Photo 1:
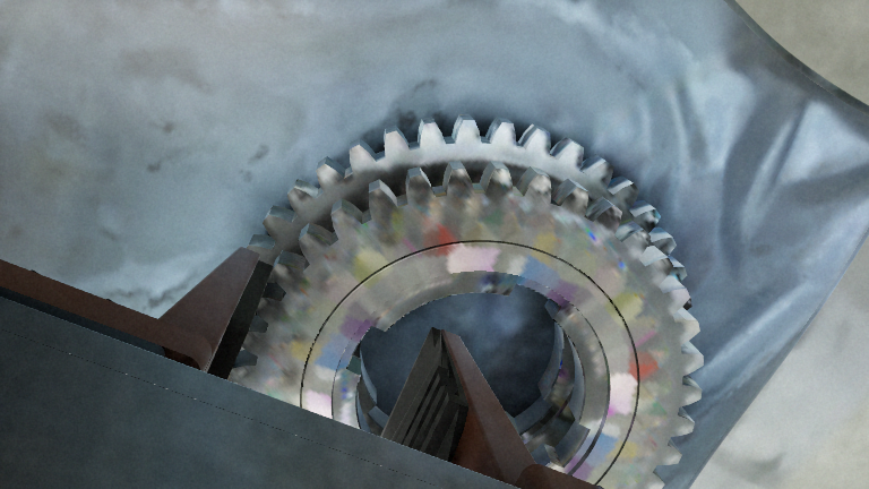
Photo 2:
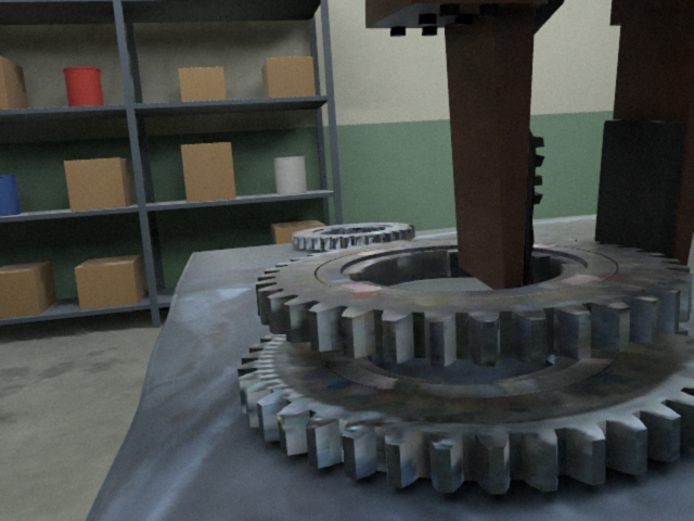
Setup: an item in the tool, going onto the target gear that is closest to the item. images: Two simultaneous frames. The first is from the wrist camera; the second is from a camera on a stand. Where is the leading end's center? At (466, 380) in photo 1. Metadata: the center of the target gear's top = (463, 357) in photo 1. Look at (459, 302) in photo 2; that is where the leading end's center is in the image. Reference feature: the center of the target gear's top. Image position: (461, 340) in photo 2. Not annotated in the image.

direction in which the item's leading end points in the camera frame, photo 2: [0.06, 0.98, 0.17]
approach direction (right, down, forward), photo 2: [0.07, 0.99, 0.16]
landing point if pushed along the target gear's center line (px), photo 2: (461, 340)
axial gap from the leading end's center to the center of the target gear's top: 9.4 mm
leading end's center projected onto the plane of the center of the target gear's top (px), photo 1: (461, 359)
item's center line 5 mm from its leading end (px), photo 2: (459, 282)
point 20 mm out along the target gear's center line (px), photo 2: (458, 259)
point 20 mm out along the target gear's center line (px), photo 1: (475, 405)
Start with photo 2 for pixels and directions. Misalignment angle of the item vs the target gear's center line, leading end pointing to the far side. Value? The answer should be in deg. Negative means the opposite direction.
1
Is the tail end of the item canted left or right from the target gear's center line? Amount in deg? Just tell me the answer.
right, 1°
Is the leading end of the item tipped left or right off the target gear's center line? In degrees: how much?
left, 1°
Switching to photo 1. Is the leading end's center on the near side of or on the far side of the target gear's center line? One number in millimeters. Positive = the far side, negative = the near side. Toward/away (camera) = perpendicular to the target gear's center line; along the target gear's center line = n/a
0.2
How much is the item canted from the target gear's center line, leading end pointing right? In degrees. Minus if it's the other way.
0
